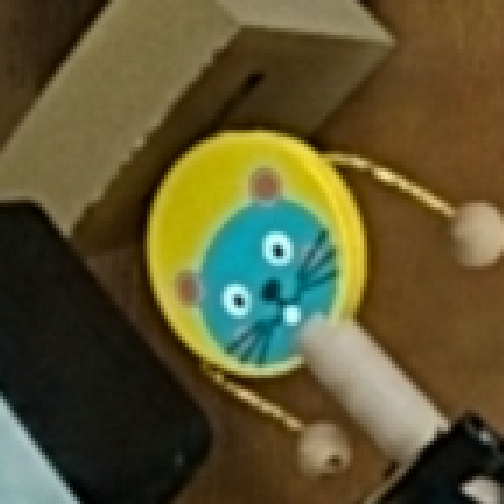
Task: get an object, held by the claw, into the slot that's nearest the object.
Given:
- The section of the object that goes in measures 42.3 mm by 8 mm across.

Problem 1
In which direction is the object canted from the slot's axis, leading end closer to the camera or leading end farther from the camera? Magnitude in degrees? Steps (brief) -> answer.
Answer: If it were straight, the object would be seen about 73° from end-on
It's seen about 65° from end-on
Its back end leans 73 - 65 = 8° closer to the camera, so its leading end points farther from the camera
Answer: farther, 8°
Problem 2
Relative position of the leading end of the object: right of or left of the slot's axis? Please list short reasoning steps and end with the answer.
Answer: Leading end at [178, 172], slot at [200, 140]
Gap along the axis ≈ 4.5 mm
Pushed straight in, it lands at [166, 157]
Its miss has a component of 37.4 px left
Scale that way ≈ 4.44 px/mm
Offset = 37.4 / 4.44 = 8.4 mm
Answer: left
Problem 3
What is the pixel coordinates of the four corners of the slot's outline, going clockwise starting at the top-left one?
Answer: [250, 72], [267, 73], [156, 201], [137, 205]
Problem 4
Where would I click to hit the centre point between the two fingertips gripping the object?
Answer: [455, 459]
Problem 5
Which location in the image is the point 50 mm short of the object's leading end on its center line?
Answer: [326, 337]
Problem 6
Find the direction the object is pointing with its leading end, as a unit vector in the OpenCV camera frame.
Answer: [-0.68, -0.71, 0.16]
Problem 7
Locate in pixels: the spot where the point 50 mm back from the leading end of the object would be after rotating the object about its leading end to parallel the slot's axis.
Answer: [327, 342]
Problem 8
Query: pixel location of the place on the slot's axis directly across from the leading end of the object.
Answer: [212, 154]
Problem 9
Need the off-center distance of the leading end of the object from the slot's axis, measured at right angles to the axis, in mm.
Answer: 10.9 mm
